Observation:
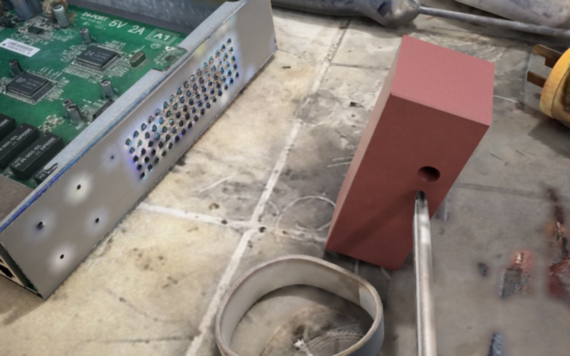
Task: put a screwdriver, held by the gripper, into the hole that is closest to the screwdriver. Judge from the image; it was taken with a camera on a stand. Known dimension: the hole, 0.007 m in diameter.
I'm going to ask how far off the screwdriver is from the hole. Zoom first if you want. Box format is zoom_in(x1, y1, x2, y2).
zoom_in(360, 140, 510, 290)
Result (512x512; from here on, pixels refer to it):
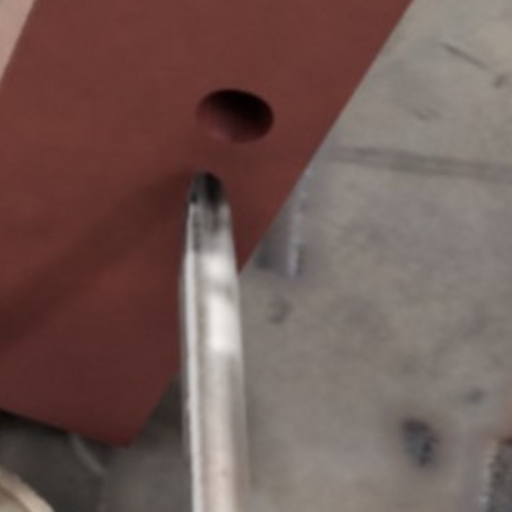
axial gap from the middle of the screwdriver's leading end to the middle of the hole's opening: 1.1 mm

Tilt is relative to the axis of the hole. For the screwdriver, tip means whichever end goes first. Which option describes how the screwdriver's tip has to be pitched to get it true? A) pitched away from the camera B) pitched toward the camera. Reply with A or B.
A
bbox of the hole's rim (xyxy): [195, 89, 273, 143]

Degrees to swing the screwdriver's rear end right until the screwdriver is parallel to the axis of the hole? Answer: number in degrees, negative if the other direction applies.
-8

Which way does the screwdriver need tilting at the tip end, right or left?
Right
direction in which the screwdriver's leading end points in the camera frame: [0.11, -0.76, 0.64]
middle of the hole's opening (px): (234, 116)
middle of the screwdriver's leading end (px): (203, 173)

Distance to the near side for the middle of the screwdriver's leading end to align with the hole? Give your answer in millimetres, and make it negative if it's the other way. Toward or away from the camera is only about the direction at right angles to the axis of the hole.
7.1
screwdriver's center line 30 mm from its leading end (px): (214, 447)

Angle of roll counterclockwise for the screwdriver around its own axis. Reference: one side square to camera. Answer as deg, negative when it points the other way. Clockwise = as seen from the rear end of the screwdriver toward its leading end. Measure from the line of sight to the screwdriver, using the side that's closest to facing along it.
-15
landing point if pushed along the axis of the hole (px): (205, 164)
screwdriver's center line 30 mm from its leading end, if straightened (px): (164, 434)
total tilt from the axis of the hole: 8°
